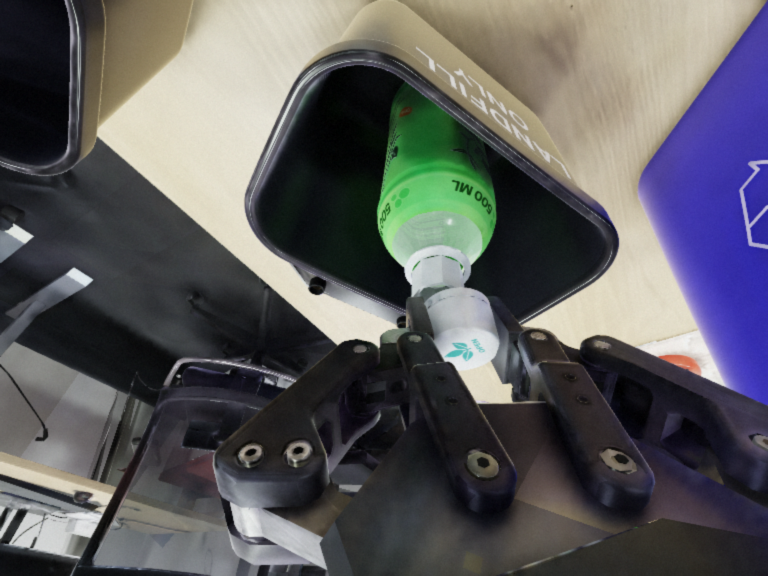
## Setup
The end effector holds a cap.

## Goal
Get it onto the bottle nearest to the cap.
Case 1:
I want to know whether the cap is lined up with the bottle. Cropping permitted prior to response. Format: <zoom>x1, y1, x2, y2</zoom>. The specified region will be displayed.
<zoom>360, 200, 530, 370</zoom>
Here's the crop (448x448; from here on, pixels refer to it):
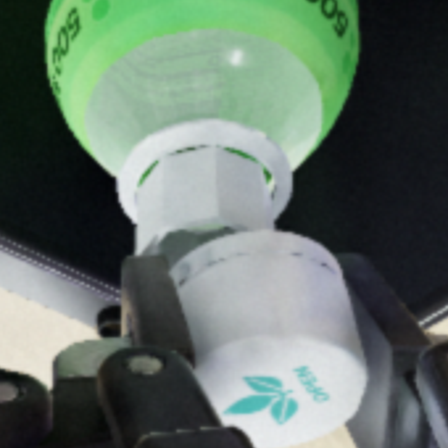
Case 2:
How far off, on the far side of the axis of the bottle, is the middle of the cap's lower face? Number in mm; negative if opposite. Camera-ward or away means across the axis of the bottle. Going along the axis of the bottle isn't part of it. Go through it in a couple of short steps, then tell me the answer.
Leading end at (249, 292), bottle at (207, 265)
Gap along the axis ≈ 9.1 mm
Pushed straight on, it lands at (246, 250)
Its miss has a component of 12.6 px closer to the camera
Scale that way ≈ 3.86 px/mm
Offset = 12.6 / 3.86 = 3.3 mm
Answer: -3.3
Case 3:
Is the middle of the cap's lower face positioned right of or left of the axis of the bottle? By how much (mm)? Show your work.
Leading end at (249, 292), bottle at (207, 265)
Gap along the axis ≈ 9.1 mm
Pushed straight on, it lands at (246, 250)
Its miss has a component of 39.8 px right
Scale that way ≈ 5.94 px/mm
Offset = 39.8 / 5.94 = 6.7 mm
Answer: Right, 6.7 mm
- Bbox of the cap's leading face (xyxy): [159, 229, 341, 348]
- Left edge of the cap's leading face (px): (158, 302)
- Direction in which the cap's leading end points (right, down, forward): [-0.02, -0.71, 0.70]
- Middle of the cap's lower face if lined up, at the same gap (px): (208, 306)
